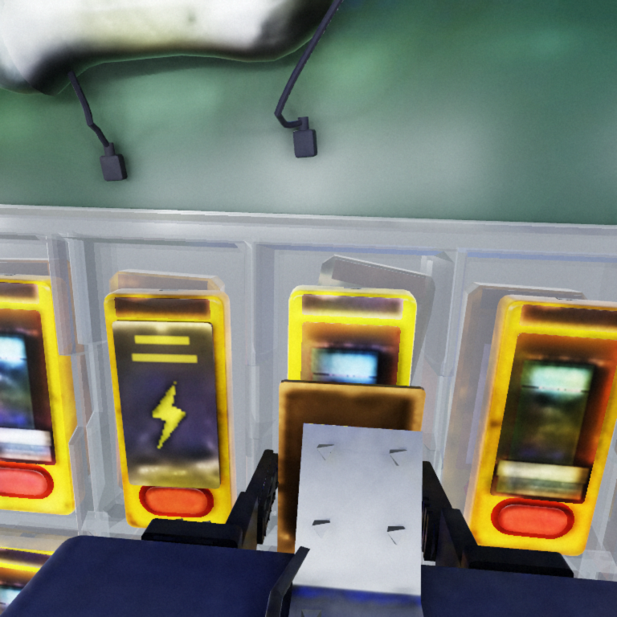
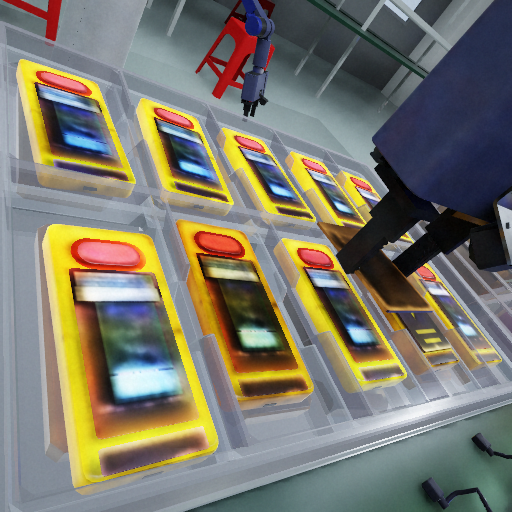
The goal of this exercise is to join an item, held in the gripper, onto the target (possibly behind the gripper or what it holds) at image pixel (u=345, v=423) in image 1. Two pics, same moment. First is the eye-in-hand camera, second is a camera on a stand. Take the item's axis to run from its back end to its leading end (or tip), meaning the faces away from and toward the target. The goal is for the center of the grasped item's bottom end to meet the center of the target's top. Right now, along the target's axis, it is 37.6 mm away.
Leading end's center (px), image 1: (345, 477)
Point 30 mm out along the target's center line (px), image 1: (346, 457)
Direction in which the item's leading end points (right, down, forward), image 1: [0.05, -0.34, 0.94]
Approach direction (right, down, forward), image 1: [0.08, -0.24, 0.97]
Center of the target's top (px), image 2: (341, 302)
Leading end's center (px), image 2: (372, 266)
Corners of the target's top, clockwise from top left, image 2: (280, 236), (328, 244), (410, 376), (360, 384)
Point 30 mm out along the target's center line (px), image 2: (368, 277)
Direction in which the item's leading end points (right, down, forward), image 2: [-0.46, 0.73, 0.50]
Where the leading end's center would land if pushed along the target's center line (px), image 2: (339, 297)
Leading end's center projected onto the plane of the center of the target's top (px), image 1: (345, 431)
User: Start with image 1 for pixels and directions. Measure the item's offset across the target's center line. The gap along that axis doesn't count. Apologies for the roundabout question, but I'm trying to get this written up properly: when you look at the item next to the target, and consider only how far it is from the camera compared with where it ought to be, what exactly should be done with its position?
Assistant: Move it closer to the camera
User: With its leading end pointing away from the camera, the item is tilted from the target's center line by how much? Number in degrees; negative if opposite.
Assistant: -6
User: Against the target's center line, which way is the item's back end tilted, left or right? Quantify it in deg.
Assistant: Right, 1 degree
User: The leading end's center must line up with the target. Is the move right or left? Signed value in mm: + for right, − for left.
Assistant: +0.3
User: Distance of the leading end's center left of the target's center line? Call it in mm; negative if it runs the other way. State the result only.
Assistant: +0.3
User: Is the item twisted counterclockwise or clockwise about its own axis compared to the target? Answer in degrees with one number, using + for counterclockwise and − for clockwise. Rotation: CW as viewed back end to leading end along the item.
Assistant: -1
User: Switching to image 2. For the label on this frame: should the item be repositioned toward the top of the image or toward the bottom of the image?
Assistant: Bottom
